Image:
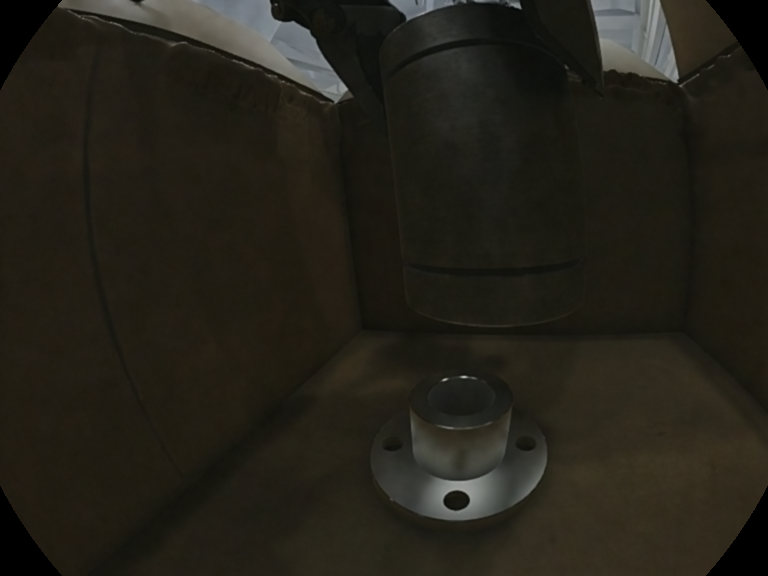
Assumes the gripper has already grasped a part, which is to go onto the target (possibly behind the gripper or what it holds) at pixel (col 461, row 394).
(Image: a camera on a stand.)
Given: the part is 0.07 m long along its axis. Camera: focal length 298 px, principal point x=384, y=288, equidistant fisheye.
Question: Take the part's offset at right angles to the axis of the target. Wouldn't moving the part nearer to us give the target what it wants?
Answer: Yes

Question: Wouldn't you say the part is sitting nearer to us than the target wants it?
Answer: No

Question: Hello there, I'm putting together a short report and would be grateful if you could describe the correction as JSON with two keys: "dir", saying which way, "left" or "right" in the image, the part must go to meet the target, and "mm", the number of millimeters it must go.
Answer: {"dir": "left", "mm": 9.0}

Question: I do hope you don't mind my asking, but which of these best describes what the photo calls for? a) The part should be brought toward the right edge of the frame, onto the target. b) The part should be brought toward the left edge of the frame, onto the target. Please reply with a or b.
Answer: b
